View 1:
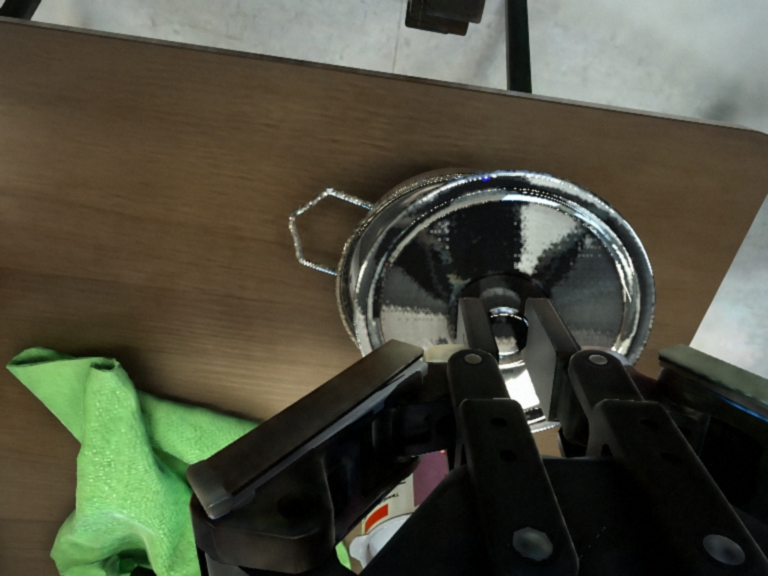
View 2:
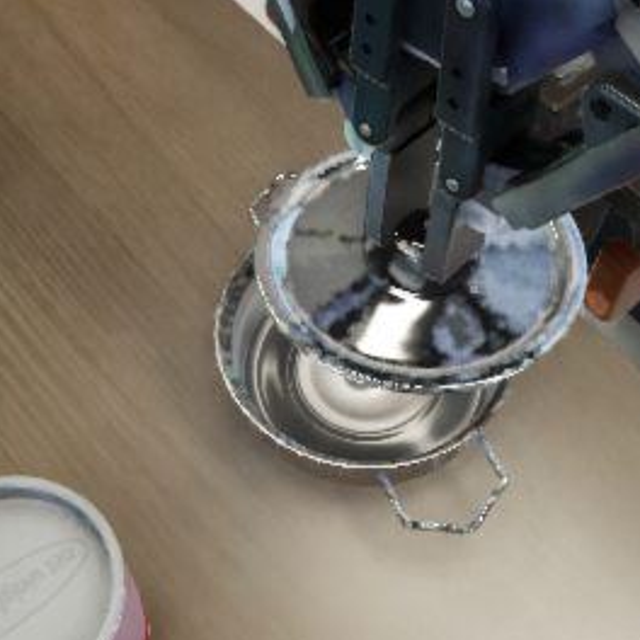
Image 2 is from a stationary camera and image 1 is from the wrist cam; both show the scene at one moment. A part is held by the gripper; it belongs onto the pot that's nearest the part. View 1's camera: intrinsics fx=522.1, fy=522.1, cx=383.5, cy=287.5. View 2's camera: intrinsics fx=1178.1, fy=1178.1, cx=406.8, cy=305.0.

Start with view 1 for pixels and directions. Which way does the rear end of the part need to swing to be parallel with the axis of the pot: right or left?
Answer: Right
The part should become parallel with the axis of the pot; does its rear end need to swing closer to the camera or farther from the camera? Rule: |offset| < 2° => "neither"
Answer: Farther
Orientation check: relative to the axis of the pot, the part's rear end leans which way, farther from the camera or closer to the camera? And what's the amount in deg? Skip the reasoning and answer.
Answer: 5.8° closer
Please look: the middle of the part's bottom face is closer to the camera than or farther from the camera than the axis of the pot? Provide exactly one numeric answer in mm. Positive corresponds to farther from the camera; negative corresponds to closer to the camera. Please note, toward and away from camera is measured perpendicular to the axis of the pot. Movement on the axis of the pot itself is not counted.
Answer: -7.9
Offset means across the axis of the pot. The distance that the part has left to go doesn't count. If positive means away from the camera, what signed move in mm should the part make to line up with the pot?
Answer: +7.9 mm
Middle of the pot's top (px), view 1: x=457, y=292
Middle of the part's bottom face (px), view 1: x=498, y=316
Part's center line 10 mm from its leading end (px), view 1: x=502, y=330
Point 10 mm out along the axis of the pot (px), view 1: x=459, y=304
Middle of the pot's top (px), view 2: x=369, y=326
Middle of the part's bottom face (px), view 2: x=420, y=258
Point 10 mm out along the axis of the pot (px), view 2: x=370, y=310
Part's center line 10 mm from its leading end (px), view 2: x=422, y=236
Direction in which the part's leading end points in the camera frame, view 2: [-0.05, 0.62, 0.79]
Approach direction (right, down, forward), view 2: [-0.05, 0.53, 0.85]
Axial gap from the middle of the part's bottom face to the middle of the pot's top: 36.3 mm
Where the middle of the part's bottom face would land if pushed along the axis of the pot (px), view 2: x=413, y=320
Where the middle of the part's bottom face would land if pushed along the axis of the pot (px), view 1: x=482, y=267
